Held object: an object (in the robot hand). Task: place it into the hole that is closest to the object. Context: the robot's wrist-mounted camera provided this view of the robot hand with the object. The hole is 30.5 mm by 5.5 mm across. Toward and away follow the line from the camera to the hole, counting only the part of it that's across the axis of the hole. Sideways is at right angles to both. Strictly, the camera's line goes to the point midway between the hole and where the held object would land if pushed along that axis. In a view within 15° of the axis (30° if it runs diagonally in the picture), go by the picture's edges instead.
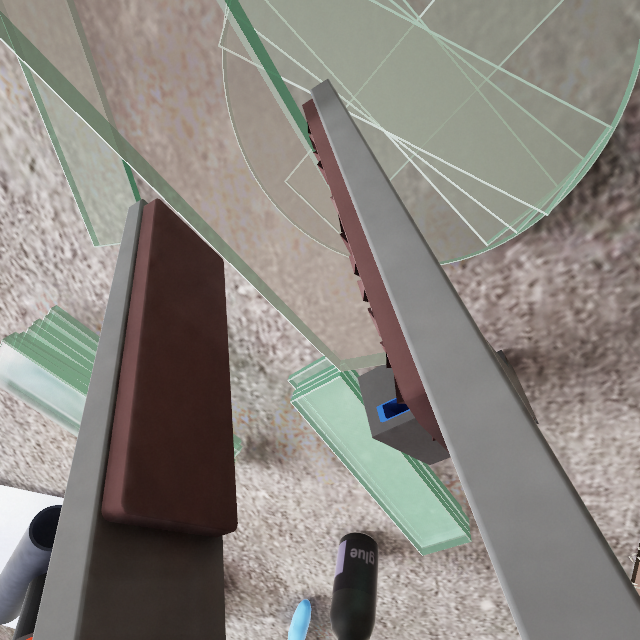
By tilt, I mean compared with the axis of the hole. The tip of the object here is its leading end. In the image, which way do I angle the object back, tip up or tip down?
Tip up
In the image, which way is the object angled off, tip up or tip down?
Tip down
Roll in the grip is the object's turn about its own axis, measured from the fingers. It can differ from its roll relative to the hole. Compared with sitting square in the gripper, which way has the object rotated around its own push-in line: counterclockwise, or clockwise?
It has rotated clockwise, by 15 degrees.
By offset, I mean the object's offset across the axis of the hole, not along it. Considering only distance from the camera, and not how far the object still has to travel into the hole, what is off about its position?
It is too far from the camera
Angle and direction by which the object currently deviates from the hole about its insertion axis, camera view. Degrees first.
14° clockwise
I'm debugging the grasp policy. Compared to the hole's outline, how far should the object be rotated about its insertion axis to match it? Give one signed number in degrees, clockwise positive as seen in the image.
-14°
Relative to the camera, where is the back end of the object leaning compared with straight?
Toward the camera
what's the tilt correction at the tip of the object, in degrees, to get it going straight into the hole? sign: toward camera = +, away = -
+5°
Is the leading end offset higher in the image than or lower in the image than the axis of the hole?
Higher
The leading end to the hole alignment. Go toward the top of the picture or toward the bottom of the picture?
Down
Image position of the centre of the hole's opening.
[422, 394]
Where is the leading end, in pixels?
[383, 358]
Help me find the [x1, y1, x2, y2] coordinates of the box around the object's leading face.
[340, 343, 432, 373]
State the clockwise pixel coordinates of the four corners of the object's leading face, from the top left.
[340, 360], [430, 343], [432, 357], [340, 373]
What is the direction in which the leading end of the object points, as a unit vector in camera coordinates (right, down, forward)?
[0.46, 0.50, 0.73]
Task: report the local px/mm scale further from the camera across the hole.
2.7
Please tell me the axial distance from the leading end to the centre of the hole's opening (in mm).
21
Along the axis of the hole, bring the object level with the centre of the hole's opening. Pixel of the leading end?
[413, 381]
